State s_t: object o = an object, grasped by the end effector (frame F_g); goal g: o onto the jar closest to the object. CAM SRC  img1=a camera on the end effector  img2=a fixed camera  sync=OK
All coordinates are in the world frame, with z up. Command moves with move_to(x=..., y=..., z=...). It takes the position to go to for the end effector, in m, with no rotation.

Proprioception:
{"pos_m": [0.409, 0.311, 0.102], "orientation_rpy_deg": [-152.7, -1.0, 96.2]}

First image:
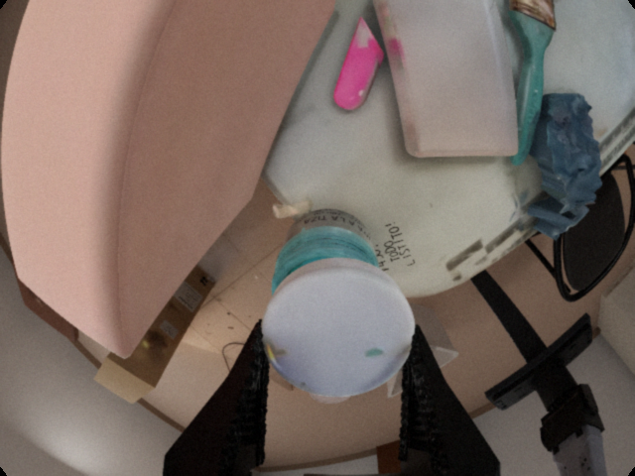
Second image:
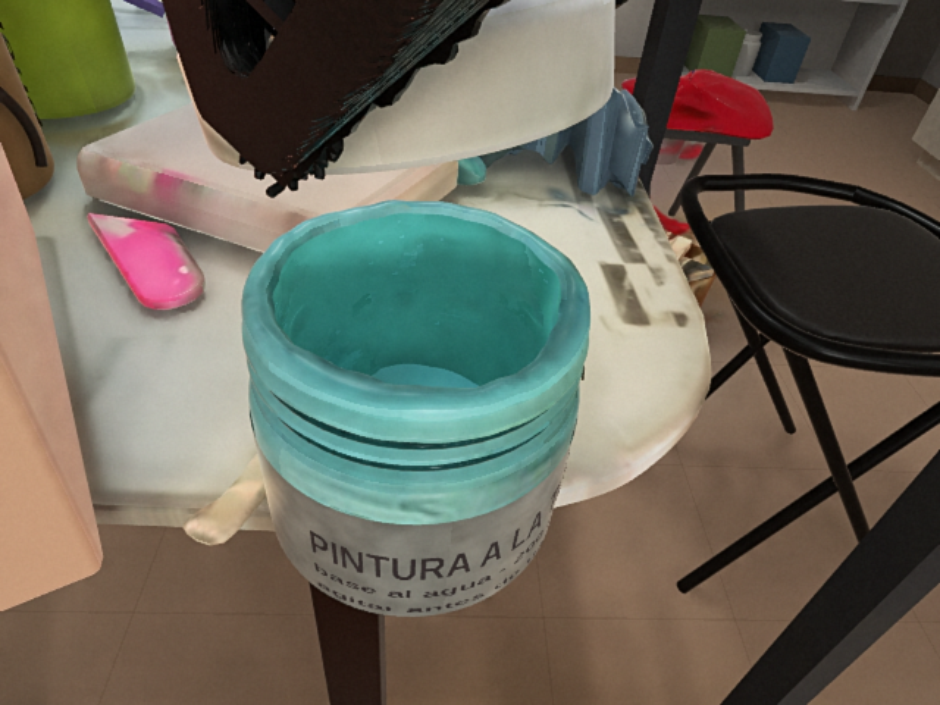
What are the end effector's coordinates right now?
[0.409, 0.311, 0.102]

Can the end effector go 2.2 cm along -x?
move_to(x=0.387, y=0.311, z=0.102)

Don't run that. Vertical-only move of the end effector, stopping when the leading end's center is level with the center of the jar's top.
move_to(x=0.409, y=0.311, z=0.072)

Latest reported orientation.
[-152.7, -1.0, 96.2]
